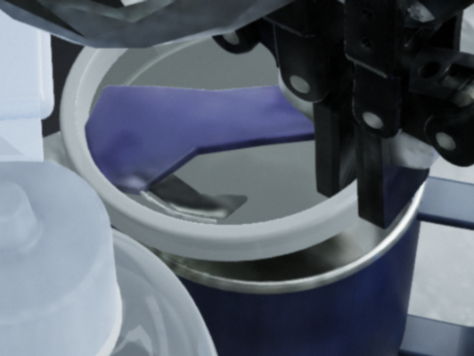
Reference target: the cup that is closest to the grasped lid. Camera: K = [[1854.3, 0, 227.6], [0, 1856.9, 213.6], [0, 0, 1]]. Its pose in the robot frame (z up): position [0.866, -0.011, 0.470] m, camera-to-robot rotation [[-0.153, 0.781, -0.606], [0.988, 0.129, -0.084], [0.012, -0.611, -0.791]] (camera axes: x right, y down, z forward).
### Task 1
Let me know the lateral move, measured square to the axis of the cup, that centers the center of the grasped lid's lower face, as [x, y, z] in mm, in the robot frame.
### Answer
[-1.4, 6.1, 0.0]

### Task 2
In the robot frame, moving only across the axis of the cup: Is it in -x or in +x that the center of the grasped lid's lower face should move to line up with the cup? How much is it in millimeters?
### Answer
-x, 1.4 mm

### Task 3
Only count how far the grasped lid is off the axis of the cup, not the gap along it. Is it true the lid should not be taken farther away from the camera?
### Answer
No

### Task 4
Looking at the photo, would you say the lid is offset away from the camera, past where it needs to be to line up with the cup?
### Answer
No

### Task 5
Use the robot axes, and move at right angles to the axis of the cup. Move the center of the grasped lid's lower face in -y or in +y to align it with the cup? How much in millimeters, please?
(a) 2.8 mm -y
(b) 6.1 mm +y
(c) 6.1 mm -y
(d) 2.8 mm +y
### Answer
b

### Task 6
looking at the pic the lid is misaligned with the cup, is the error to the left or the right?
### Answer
to the left

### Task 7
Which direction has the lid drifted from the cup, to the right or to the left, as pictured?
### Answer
It has drifted to the left.

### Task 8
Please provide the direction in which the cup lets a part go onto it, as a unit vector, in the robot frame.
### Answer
[0.00, 0.00, -1.00]

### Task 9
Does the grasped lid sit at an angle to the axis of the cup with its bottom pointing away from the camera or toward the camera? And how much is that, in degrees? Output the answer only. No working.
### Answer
0°

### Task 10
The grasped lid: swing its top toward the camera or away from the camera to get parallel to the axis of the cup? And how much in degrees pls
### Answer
0°
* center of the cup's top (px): (261, 150)
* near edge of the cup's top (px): (257, 288)
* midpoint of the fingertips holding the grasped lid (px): (373, 183)
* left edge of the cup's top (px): (92, 144)
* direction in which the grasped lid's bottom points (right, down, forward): [0.07, 0.62, 0.78]
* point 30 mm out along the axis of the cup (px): (264, 73)
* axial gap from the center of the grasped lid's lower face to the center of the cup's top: 12.4 mm
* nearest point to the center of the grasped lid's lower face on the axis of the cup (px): (263, 119)
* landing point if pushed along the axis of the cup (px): (237, 151)
